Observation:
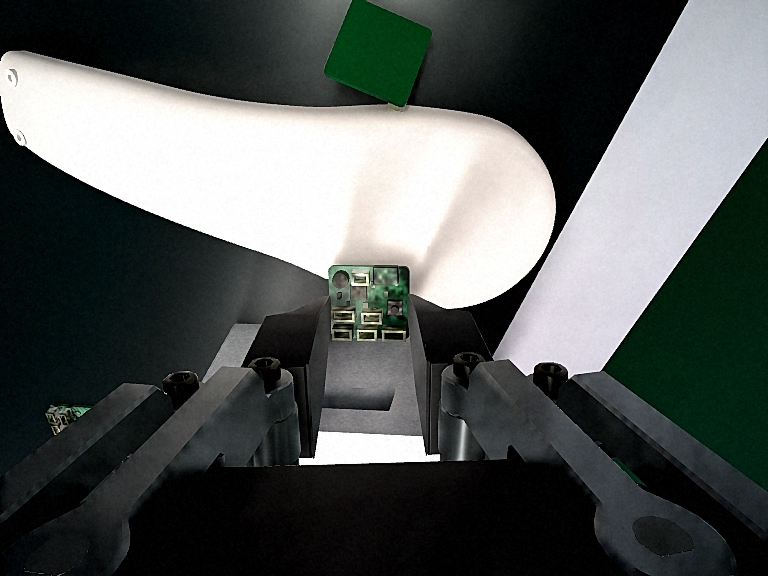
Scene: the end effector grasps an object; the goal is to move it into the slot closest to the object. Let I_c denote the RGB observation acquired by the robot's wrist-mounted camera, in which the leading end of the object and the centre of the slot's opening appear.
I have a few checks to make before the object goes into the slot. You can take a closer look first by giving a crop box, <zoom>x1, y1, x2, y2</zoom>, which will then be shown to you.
<zoom>270, 220, 480, 430</zoom>
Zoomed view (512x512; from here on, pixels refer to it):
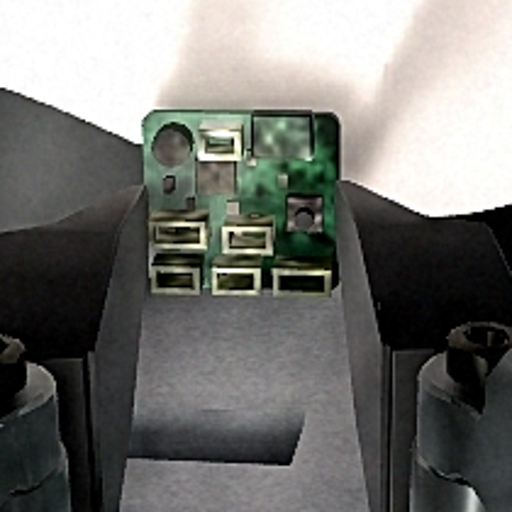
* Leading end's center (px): [243, 293]
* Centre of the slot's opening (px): [195, 434]
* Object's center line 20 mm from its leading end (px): [239, 141]
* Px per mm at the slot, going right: 7.6
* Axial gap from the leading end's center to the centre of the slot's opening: 21.4 mm
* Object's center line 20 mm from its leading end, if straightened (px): [236, 156]
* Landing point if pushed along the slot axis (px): [249, 420]
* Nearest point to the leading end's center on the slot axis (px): [185, 306]

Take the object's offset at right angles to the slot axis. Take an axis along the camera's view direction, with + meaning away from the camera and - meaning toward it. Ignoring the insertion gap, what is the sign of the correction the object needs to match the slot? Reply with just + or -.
-

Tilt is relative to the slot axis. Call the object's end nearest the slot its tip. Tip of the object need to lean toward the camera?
No

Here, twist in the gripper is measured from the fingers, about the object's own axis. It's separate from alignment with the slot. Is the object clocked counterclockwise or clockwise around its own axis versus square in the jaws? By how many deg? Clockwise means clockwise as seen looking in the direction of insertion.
Clockwise, 7 deg

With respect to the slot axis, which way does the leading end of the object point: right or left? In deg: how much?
Left, 2 deg

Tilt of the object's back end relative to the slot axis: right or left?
Right
